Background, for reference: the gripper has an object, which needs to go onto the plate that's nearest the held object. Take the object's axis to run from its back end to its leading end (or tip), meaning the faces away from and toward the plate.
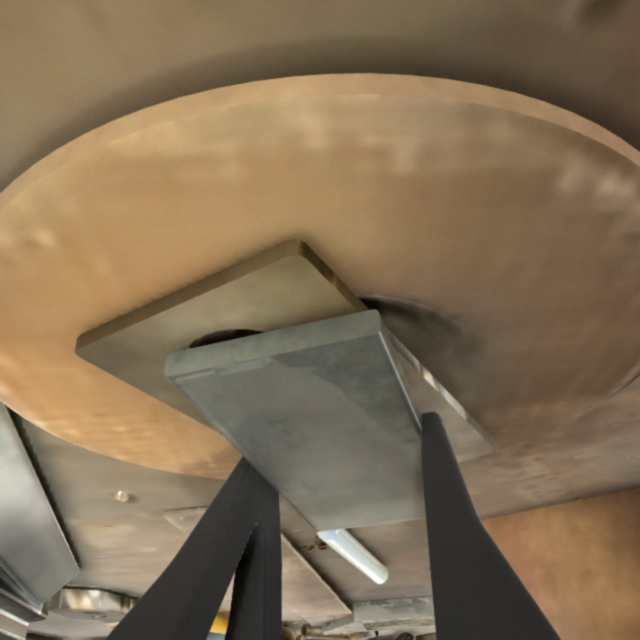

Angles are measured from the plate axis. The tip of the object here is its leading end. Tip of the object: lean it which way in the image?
Left
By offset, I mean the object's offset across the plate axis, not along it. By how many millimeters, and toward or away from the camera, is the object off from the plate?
3 mm toward the camera.
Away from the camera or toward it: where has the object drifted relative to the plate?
Toward it
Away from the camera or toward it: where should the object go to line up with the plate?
Away from it
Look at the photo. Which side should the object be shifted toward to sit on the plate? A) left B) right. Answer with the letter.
A
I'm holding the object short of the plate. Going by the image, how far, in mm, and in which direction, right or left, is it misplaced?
2 mm, right
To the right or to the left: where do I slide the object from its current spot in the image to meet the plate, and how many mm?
To the left, 2 mm
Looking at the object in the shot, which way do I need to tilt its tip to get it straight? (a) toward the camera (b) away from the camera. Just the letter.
a
